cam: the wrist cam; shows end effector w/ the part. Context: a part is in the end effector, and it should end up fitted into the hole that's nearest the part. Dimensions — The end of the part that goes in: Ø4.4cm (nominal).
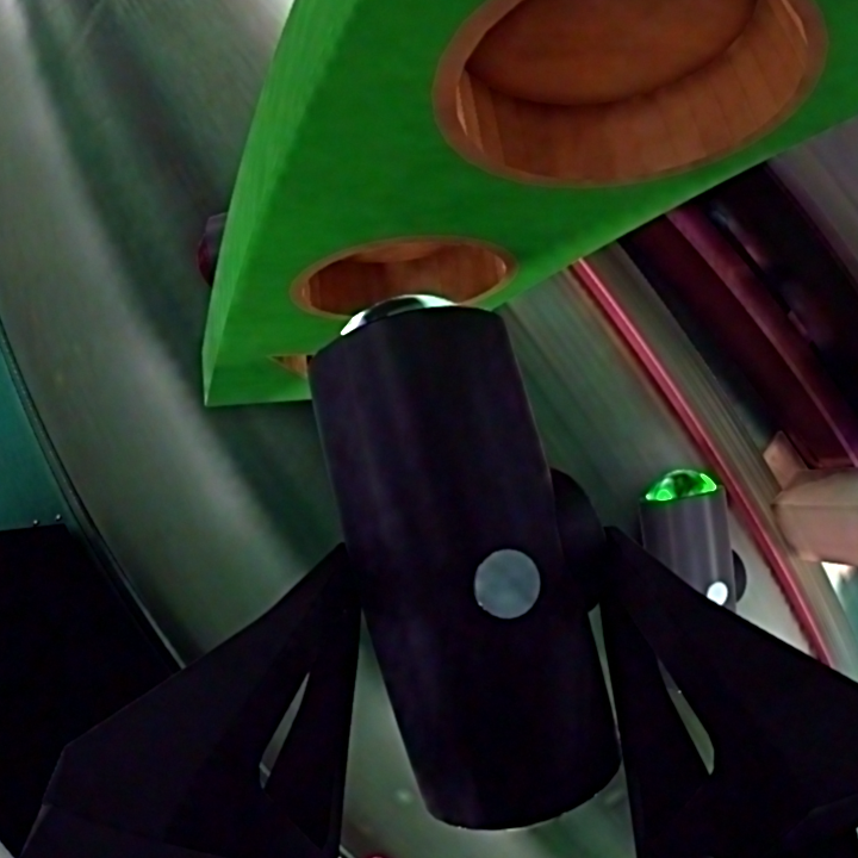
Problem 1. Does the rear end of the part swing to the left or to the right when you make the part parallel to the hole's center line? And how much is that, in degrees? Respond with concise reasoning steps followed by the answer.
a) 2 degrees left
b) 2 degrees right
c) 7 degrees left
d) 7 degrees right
Leading end at (395, 306)
50 mm back along its center line: (453, 530)
If it were straight, that would be at (425, 534)
The difference has a component of 27.8 px to the right
At about 4.81 px/mm, that's 27.8 / 4.81 = 5.8 mm
Its rear end leans asin(5.8 / 50) = 7° that way, so its leading end points to the left
Answer: c

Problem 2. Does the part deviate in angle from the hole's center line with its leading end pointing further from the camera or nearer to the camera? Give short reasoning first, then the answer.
If it were straight, the part would be seen about 72° from end-on
It's seen about 67° from end-on
Its rear end leans 72 - 67 = 5° nearer to the camera, so its leading end points further from the camera
Answer: Further

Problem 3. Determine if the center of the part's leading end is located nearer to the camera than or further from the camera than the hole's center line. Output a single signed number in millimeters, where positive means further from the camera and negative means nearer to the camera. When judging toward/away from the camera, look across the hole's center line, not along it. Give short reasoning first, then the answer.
Leading end at (395, 306), hole at (404, 285)
Gap along the axis ≈ 4.8 mm
Pushed straight in, it lands at (393, 286)
Its miss has a component of 0.2 px nearer to the camera
Scale that way ≈ 1.52 px/mm
Offset = 0.2 / 1.52 = 0.1 mm
Answer: -0.1

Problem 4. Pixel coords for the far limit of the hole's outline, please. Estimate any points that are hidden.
(407, 314)

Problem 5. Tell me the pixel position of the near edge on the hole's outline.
(401, 243)

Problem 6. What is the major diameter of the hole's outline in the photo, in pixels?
203

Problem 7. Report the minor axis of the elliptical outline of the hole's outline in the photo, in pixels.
71

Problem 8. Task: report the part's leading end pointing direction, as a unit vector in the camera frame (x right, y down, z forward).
[-0.26, -0.95, 0.16]

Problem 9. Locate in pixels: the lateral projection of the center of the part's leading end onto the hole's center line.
(407, 305)
